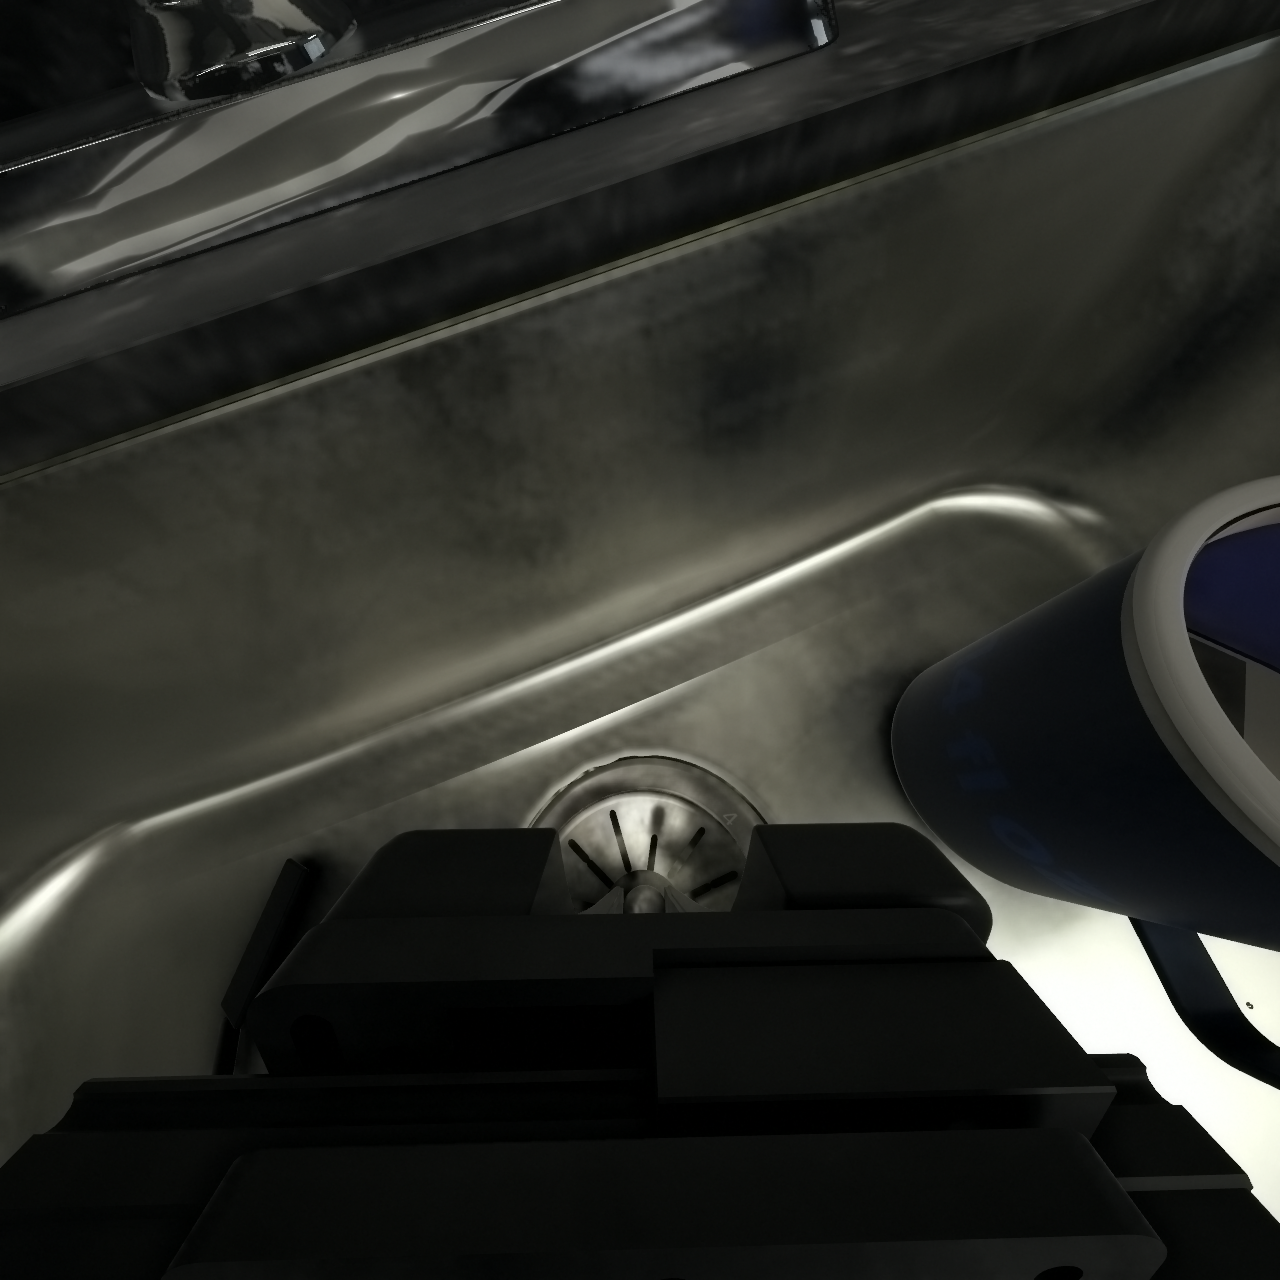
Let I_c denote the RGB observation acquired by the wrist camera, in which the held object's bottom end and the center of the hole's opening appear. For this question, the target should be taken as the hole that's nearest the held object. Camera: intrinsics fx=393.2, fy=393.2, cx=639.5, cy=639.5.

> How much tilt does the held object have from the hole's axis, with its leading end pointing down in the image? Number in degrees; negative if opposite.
13

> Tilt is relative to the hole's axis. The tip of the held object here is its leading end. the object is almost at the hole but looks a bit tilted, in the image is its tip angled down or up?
its tip is angled down.

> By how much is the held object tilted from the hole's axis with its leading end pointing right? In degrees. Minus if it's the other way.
-8

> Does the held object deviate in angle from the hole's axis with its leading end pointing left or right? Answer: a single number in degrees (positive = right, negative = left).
-8

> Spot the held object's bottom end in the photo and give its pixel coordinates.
(642, 917)

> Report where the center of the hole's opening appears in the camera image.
(645, 912)

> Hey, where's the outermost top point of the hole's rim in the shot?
(644, 751)

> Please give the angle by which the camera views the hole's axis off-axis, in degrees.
12 deg

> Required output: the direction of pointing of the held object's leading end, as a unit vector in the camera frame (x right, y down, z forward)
[-0.03, 0.61, 0.79]

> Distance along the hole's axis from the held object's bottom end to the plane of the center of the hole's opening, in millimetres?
Can't tell exactly from nearly end-on: about 0 to 13 mm. A look from the side would settle it.

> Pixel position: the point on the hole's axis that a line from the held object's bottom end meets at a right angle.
(643, 916)

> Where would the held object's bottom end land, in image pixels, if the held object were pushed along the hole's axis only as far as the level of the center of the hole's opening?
(644, 913)
